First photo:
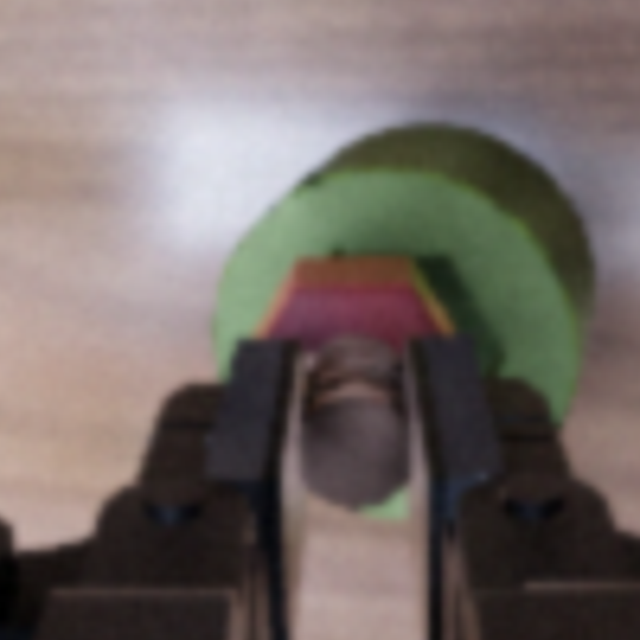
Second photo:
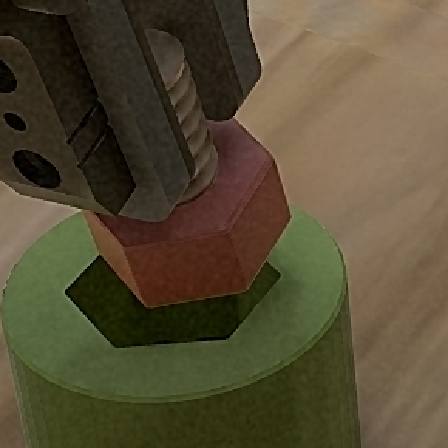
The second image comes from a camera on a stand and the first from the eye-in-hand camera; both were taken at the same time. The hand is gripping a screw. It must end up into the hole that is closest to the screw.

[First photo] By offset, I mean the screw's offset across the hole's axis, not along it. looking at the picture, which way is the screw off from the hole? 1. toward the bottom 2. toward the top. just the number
2
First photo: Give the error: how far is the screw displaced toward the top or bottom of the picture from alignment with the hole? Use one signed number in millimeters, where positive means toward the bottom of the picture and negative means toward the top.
-2.5 mm
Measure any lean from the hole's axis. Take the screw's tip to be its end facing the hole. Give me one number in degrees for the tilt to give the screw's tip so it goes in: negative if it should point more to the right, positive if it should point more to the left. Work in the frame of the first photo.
-13°
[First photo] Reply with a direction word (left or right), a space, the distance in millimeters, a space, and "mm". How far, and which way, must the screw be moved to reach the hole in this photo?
right 3.1 mm
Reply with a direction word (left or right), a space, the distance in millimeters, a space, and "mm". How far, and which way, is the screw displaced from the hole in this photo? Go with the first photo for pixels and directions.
left 3.1 mm
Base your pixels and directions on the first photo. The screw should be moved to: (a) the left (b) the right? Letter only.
b
